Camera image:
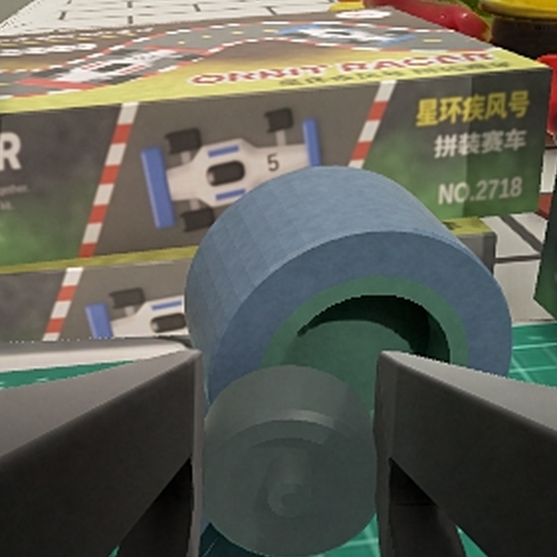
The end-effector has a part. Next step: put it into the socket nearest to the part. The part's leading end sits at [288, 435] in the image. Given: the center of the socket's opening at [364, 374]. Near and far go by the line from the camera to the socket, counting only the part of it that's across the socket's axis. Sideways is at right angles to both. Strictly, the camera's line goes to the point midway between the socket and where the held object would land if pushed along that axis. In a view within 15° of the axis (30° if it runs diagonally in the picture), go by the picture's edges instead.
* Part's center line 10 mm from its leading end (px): [289, 486]
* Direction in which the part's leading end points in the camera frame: [0.06, -0.45, 0.89]
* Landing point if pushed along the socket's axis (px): [272, 397]
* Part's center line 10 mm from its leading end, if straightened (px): [308, 486]
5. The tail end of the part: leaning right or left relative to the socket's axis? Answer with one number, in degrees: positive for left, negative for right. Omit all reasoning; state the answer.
11
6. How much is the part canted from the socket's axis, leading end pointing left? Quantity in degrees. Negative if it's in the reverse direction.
-11
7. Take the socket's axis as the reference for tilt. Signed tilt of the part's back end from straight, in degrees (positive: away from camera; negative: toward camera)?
-6°
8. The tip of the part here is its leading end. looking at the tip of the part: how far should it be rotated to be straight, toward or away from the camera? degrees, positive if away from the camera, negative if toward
-6°
